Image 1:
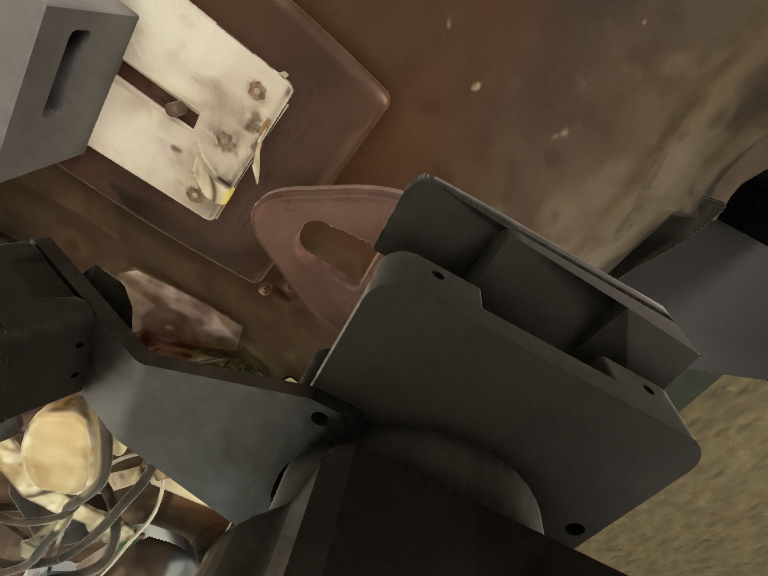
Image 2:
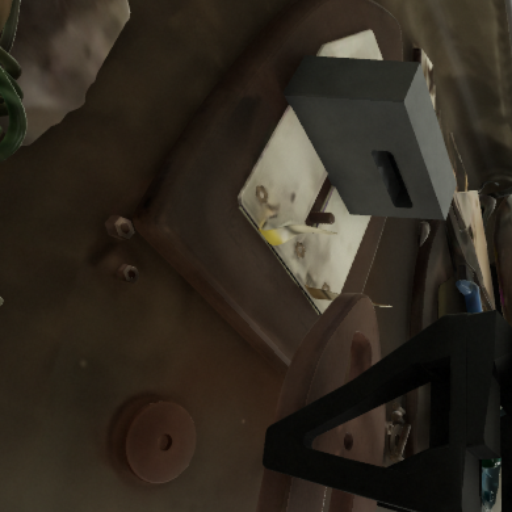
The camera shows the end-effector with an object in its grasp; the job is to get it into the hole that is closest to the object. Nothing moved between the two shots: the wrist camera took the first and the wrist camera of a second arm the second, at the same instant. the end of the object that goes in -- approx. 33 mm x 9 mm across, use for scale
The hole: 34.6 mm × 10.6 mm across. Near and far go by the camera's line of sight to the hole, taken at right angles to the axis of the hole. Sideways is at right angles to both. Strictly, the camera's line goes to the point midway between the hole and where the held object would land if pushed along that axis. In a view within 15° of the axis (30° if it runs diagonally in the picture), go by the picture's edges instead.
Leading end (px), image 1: [254, 206]
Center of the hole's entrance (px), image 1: [65, 75]
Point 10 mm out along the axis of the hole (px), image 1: [94, 95]
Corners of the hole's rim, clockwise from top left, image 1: [71, 29], [92, 30], [60, 115], [40, 119]
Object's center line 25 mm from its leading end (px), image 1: [311, 236]
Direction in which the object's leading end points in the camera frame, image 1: [-0.87, -0.46, -0.17]
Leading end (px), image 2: [360, 296]
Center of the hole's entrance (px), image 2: [393, 180]
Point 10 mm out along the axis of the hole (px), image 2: [388, 194]
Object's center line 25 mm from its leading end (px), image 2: [352, 346]
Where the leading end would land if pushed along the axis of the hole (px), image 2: [402, 183]
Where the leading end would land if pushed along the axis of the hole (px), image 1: [58, 72]

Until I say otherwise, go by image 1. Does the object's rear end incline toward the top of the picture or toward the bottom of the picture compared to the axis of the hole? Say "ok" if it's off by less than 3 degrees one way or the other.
Up

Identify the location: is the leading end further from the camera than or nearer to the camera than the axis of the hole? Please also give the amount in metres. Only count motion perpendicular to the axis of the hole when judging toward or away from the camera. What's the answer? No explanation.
0.004 m nearer

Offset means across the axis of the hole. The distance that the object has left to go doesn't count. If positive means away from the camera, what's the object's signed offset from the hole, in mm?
-4 mm

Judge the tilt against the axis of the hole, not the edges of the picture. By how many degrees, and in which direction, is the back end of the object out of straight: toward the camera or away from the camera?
8°, toward the camera

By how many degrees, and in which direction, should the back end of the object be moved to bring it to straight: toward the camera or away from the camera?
8°, away from the camera
